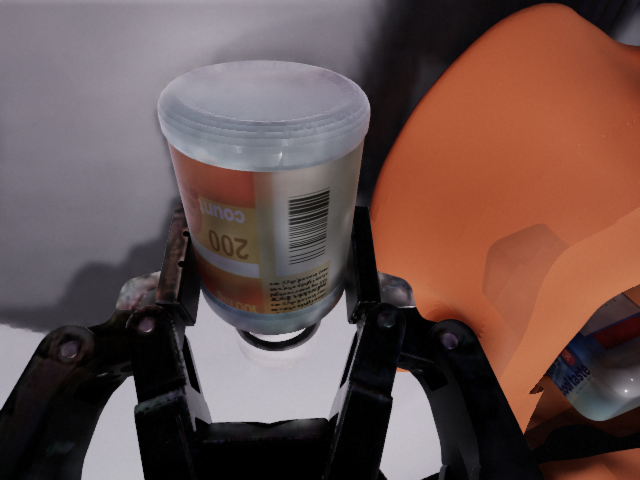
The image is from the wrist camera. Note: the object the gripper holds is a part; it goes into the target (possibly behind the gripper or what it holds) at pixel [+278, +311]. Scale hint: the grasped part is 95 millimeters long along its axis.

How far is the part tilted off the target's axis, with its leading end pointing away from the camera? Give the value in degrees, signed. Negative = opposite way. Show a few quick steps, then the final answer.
If it were straight, the part would be seen about 37° from end-on
It's seen about 38° from end-on
Its rear end leans 38 - 37 = 1° away from the camera, so its leading end points towards the camera
=> -1

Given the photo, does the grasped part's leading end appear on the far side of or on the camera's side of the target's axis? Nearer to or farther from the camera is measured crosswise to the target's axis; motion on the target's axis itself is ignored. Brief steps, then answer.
Leading end at [277, 310], target at [278, 311]
Gap along the axis ≈ 3.6 mm
Pushed straight in, it lands at [277, 315]
Its miss has a component of 4.0 px towards the camera
Scale that way ≈ 1.85 px/mm
Offset = 4.0 / 1.85 = 2.2 mm
=> Camera's side

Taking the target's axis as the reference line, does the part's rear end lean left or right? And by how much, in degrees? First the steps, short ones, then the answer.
Leading end at [277, 310]
50 mm back along its center line: [272, 219]
If it were straight, that would be at [274, 221]
The difference has a component of 1.3 px left
At about 2.94 px/mm, that's 1.3 / 2.94 = 0.4 mm
Its rear end leans asin(0.4 / 50) = 0° that way
=> 0 deg

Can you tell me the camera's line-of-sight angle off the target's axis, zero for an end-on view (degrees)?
37 deg

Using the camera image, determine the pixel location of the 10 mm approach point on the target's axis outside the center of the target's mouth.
[277, 297]

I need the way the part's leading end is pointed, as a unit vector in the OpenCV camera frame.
[-0.05, 0.75, 0.65]
